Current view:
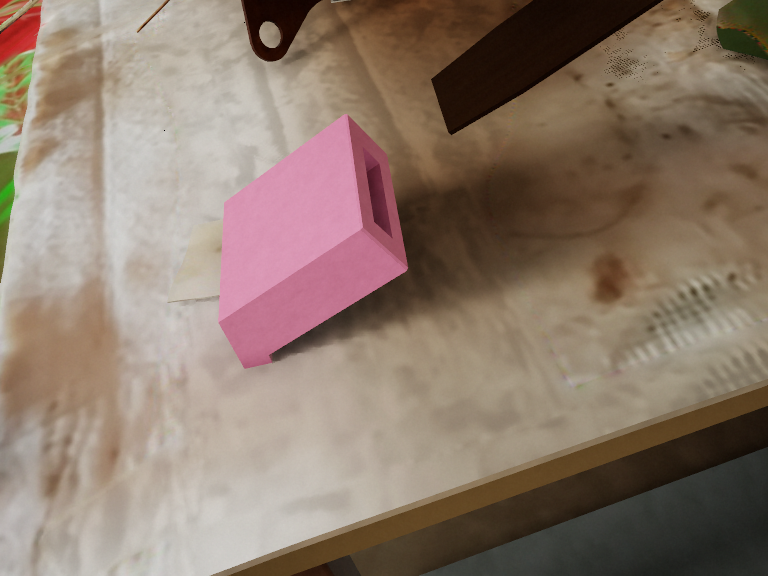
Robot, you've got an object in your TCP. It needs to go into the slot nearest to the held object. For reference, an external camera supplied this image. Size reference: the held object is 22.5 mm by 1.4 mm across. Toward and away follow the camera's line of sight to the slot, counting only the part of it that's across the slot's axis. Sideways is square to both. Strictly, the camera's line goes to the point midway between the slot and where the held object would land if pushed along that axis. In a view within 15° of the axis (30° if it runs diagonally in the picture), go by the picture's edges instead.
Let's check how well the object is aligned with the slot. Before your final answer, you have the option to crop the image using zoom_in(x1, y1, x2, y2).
zoom_in(220, 0, 640, 420)
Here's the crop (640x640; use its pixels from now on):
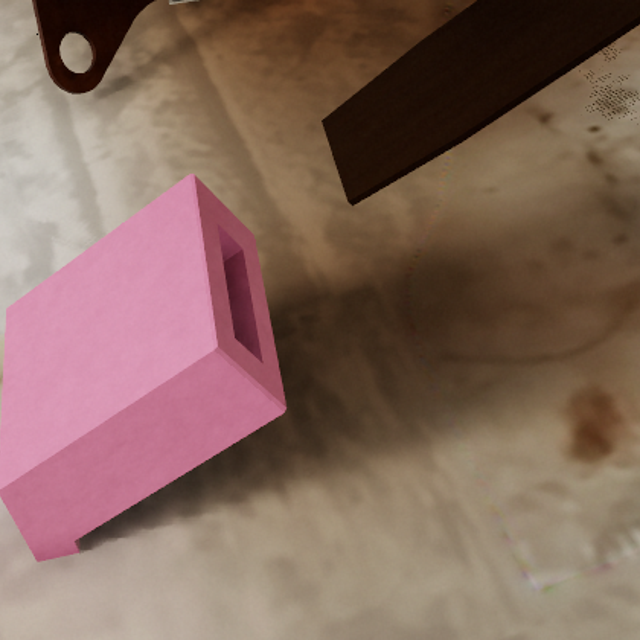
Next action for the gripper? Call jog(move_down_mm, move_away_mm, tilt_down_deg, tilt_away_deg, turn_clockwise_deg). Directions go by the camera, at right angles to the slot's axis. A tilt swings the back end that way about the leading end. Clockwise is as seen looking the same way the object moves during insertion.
jog(7.9, -18.4, 0, 3, 10)
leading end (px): (336, 162)
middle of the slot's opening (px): (239, 290)
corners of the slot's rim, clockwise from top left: (217, 223), (242, 248), (263, 363), (234, 338)
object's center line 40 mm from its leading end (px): (557, 9)
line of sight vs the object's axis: 76°
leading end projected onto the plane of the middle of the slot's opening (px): (240, 229)
